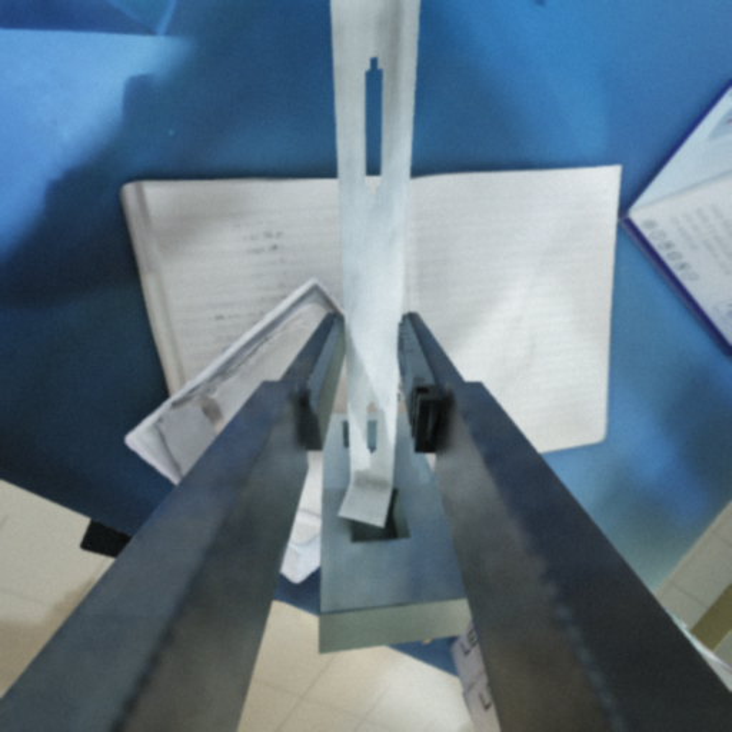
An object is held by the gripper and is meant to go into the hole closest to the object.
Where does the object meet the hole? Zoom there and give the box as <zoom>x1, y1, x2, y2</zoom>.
<zoom>250, 360, 480, 590</zoom>
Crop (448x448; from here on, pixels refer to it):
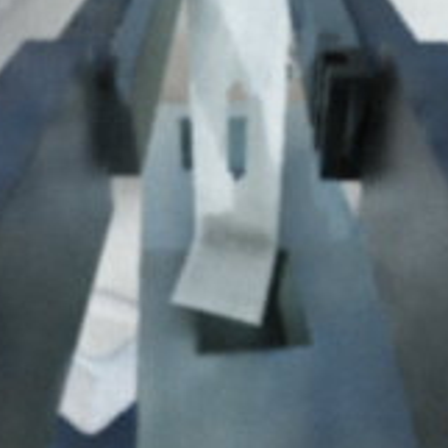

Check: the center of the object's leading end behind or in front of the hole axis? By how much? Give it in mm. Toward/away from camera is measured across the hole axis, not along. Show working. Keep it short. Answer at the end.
Leading end at (226, 275), hole at (246, 296)
Gap along the axis ≈ 4.5 mm
Pushed straight in, it lands at (224, 288)
Its miss has a component of 4.0 px away from the viewer
Scale that way ≈ 4.17 px/mm
Offset = 4.0 / 4.17 = 1.0 mm
Final answer: Behind, 1.0 mm

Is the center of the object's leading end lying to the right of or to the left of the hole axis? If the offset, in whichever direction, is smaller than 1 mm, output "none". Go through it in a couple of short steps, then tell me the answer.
Leading end at (226, 275), hole at (246, 296)
Gap along the axis ≈ 4.5 mm
Pushed straight in, it lands at (224, 288)
Its miss has a component of 22.5 px to the left
Scale that way ≈ 4.53 px/mm
Offset = 22.5 / 4.53 = 5.0 mm
Final answer: Left

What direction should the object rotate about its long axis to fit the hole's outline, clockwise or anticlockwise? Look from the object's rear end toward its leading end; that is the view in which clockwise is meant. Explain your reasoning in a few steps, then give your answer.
Across its leading end, its midline runs from (185, 265) to (268, 285)
Matched to the hole, that would run from (182, 280) to (268, 270)
So it's rolled about 22° clockwise
Final answer: Anticlockwise

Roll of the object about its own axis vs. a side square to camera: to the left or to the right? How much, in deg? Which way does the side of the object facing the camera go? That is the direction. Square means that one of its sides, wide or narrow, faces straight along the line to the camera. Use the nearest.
Left, 16 degrees

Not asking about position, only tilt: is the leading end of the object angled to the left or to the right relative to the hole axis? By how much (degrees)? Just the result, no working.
Right, 5 degrees

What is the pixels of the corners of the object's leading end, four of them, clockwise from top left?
(197, 233), (276, 251), (260, 325), (171, 301)

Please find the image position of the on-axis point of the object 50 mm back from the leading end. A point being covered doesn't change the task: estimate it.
(224, 87)

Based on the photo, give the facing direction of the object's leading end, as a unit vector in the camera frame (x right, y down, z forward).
[0.01, 0.89, 0.45]

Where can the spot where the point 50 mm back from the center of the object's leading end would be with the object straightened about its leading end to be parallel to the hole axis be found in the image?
(249, 88)

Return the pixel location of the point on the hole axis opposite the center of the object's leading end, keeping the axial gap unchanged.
(248, 283)

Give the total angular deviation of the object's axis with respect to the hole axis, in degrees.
5 degrees
